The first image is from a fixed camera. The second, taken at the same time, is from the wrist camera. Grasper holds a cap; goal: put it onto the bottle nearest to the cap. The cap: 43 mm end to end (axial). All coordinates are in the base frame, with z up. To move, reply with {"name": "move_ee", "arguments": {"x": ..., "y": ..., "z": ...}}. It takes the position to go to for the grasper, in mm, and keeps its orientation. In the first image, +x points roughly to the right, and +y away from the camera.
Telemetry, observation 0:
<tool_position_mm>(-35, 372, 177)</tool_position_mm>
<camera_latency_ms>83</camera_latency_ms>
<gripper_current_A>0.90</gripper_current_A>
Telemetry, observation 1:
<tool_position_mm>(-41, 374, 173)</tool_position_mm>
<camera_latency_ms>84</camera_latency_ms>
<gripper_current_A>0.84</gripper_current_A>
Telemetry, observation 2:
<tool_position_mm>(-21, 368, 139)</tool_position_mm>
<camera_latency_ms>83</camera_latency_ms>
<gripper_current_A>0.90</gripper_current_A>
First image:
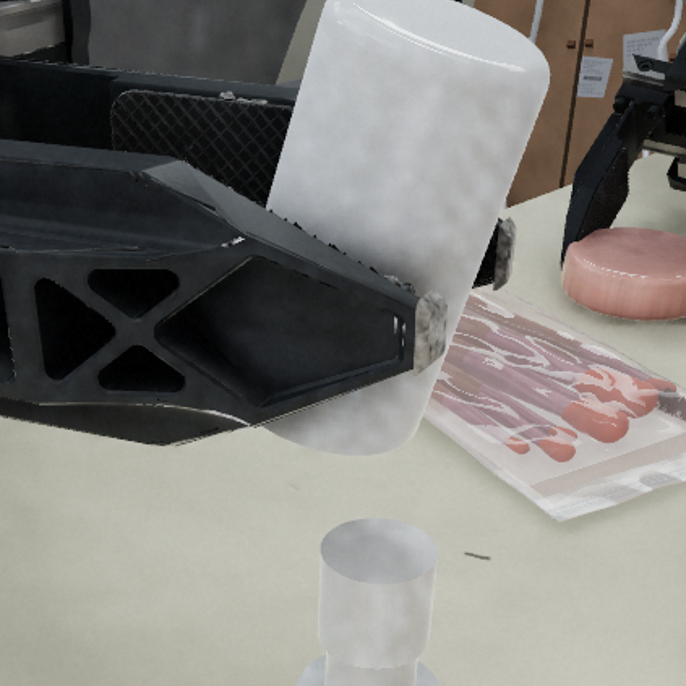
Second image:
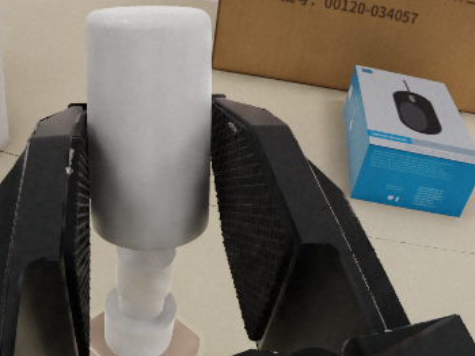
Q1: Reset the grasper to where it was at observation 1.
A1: {"name": "move_ee", "arguments": {"x": -41, "y": 374, "z": 173}}

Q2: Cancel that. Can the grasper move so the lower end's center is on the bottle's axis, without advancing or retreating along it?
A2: {"name": "move_ee", "arguments": {"x": -13, "y": 364, "z": 139}}
